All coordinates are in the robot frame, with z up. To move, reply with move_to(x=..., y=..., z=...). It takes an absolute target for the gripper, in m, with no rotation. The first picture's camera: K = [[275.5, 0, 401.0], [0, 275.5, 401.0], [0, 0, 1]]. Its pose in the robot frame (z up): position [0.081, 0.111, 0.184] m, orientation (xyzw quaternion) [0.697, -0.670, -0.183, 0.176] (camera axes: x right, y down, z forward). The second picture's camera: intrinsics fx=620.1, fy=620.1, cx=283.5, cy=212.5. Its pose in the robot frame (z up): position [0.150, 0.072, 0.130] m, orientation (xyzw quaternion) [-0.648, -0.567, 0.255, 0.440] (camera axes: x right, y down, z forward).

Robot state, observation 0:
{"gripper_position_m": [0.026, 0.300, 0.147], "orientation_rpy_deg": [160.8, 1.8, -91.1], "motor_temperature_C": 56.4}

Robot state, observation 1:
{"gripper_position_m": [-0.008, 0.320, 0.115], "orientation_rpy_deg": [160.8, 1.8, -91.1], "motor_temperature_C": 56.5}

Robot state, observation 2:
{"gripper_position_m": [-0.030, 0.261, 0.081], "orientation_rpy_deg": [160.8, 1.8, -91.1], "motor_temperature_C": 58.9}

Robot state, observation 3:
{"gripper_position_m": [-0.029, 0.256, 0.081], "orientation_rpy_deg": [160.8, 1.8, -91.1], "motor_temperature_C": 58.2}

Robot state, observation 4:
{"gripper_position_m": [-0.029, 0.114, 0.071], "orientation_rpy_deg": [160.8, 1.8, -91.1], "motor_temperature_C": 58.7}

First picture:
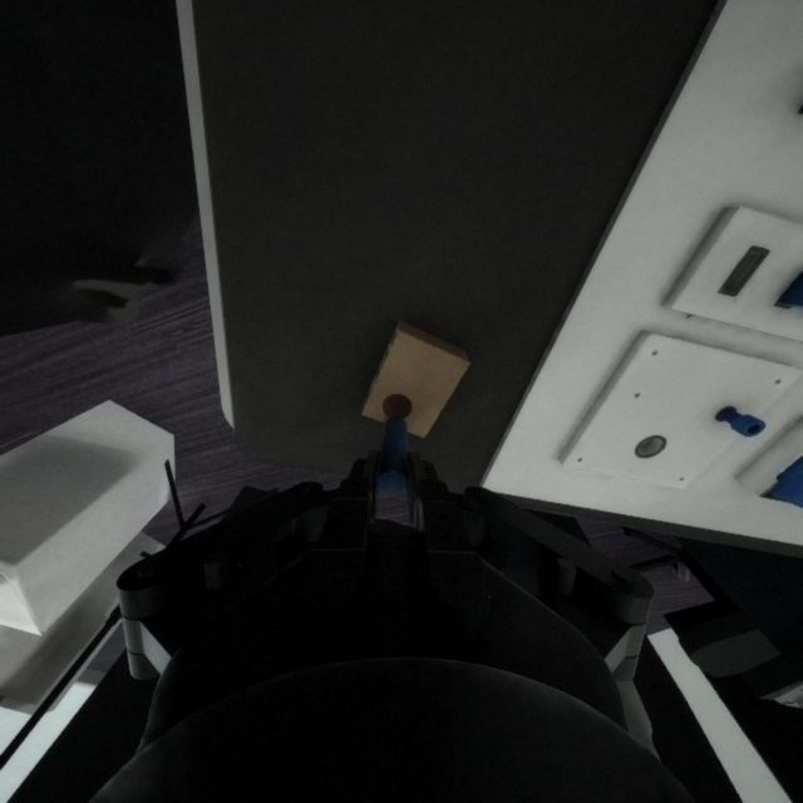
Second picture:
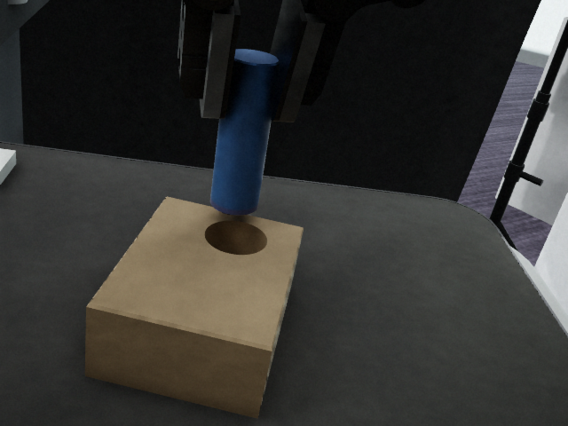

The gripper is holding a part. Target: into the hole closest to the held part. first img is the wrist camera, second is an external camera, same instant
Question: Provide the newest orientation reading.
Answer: [160.8, 1.8, -91.1]
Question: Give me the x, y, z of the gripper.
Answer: [-0.029, 0.114, 0.071]
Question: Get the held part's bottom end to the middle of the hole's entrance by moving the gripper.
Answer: move_to(x=-0.017, y=0.113, z=0.066)
